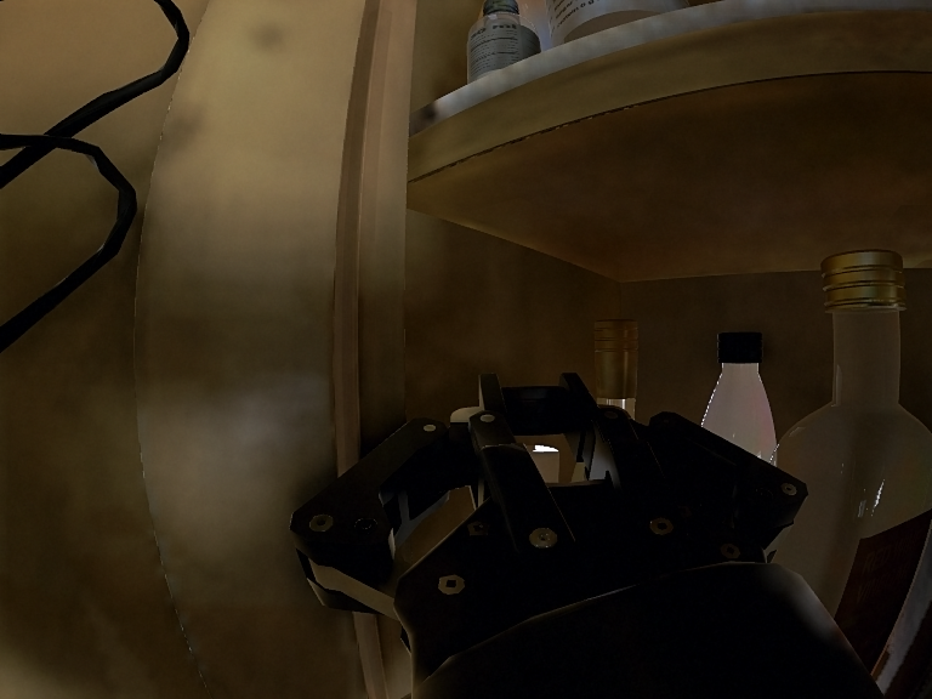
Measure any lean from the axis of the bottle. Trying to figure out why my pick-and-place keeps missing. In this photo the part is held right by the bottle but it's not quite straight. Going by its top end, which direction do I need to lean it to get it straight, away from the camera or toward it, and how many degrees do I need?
Toward the camera, 8°
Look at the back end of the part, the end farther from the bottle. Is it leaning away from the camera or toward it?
Away
